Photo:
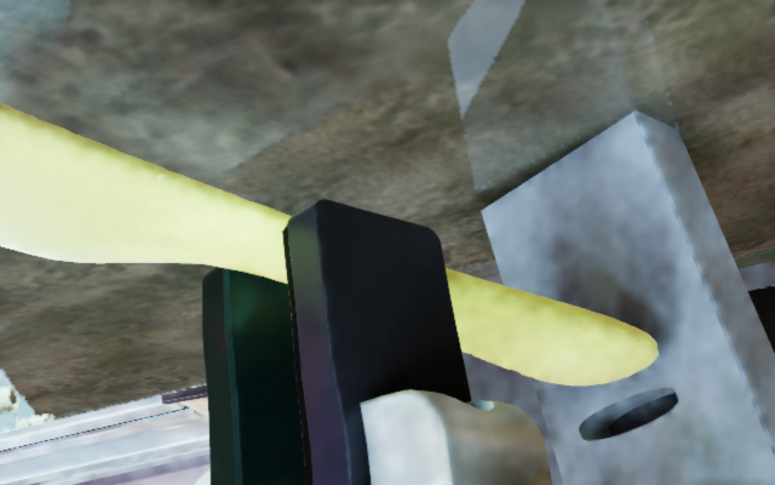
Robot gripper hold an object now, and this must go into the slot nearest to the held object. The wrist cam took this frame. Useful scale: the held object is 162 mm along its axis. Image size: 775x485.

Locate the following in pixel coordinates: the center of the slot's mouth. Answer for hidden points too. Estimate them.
[626, 415]

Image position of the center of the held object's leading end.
[632, 369]

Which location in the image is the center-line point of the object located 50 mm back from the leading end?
[461, 315]

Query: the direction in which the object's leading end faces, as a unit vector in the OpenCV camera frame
[0.72, 0.26, 0.64]

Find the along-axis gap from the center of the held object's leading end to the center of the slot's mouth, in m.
0.002 m

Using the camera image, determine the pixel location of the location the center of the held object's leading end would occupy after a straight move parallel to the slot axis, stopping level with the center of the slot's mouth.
[638, 370]

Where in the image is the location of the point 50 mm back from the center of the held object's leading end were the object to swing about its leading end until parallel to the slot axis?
[464, 355]

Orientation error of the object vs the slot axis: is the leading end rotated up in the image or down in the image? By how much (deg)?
Down, 7 degrees

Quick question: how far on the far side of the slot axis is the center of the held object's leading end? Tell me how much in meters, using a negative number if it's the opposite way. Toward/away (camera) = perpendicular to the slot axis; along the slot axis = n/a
-0.003

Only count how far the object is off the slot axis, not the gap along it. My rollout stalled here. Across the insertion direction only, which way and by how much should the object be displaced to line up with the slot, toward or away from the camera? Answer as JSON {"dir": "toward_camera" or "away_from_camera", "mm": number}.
{"dir": "away_from_camera", "mm": 3}

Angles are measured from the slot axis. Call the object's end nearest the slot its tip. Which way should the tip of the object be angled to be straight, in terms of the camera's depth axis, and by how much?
Away from the camera, 2°

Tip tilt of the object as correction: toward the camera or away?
As correction, the tip should be tilted 2° away from the camera.

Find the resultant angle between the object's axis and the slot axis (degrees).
7 degrees
